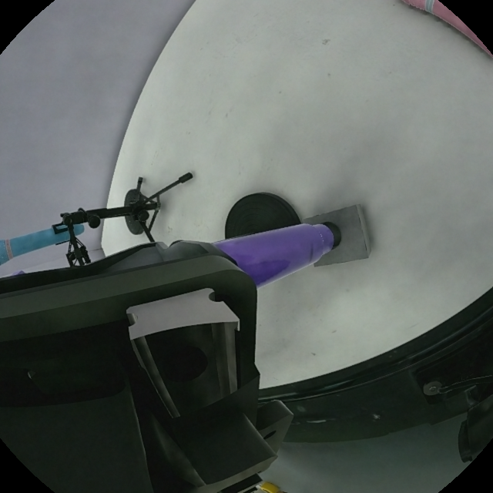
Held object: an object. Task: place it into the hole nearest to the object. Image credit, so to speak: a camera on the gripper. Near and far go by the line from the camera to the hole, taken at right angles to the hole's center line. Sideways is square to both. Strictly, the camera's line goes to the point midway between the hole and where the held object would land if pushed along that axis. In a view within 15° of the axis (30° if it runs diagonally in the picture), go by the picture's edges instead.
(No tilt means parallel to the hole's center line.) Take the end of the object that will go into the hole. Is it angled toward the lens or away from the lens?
Toward the lens

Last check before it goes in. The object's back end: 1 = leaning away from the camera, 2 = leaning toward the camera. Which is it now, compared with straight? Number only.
1

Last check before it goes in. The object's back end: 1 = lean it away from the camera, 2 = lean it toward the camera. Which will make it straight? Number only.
2
